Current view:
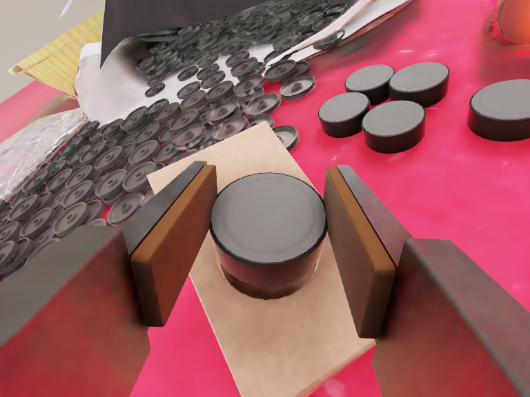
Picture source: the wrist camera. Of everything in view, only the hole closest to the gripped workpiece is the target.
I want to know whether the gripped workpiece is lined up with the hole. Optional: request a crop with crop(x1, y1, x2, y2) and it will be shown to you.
crop(170, 140, 400, 370)
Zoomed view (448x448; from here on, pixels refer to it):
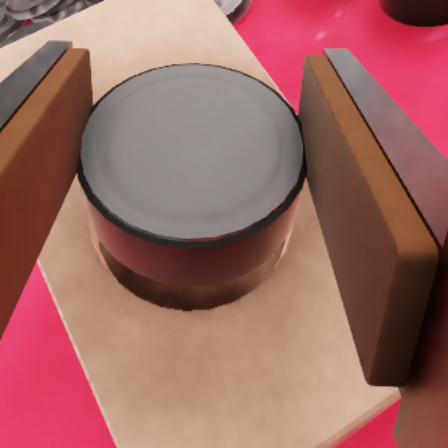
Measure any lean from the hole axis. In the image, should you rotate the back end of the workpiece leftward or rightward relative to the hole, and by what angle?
Leftward, 2°
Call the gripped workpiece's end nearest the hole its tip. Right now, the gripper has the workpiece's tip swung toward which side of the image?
Left
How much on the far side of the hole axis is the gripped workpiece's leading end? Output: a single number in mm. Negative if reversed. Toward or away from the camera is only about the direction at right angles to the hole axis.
0
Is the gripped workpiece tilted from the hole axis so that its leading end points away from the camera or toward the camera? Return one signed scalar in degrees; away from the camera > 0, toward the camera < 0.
-16
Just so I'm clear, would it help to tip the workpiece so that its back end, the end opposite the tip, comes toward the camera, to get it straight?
Yes
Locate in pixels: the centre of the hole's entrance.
(190, 200)
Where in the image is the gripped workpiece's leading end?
(191, 192)
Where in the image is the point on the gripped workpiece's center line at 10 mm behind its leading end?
(191, 155)
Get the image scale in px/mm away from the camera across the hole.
5.4
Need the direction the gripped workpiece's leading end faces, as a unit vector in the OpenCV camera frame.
[0.01, 0.67, 0.74]
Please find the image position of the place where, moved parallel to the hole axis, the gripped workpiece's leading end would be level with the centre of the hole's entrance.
(192, 202)
